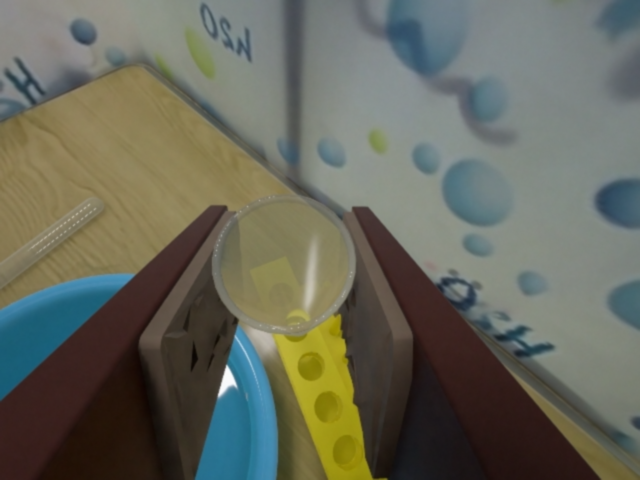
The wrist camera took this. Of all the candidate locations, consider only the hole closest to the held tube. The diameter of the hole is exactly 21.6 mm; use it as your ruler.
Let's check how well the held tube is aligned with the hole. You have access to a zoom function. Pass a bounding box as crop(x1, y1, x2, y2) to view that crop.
crop(240, 260, 350, 370)
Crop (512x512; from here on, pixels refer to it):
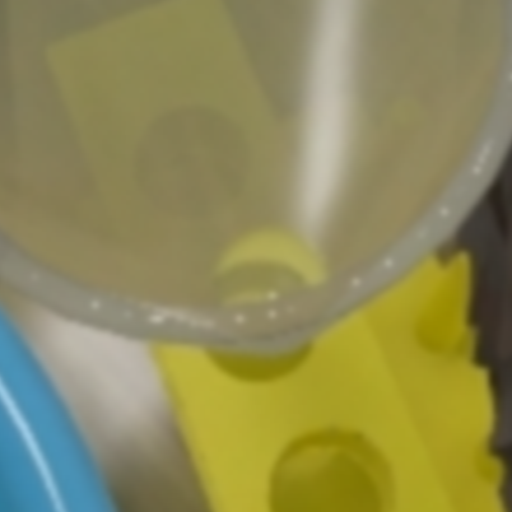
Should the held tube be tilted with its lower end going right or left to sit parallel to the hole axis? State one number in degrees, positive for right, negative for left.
-1
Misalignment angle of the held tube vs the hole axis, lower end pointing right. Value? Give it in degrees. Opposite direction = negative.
1
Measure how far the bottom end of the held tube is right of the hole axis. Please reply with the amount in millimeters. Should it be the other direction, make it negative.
1.7
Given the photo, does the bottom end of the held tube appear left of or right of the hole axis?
Right
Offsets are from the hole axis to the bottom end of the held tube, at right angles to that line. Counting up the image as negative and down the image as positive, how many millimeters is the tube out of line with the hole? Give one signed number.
+2.6 mm
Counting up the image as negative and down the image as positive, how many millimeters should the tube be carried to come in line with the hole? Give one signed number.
-2.6 mm
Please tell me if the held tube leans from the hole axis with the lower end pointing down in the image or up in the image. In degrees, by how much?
Up, 11°
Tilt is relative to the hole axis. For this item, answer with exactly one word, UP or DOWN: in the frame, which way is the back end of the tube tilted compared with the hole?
DOWN
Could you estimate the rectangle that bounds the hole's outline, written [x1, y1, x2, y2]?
[197, 258, 319, 382]
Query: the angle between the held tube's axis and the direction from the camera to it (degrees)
2°
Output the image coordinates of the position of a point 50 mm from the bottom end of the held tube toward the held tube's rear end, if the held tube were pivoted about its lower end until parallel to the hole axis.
(279, 198)
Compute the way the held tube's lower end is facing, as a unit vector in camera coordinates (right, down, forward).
[-0.05, 0.29, 0.96]
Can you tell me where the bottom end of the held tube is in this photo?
(271, 290)
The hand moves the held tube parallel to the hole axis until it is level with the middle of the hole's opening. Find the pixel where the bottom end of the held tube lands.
(268, 334)
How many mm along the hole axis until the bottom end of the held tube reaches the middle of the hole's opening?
Can't tell exactly when looking along the axis: probably 25 to 53 mm. A side view would settle it.
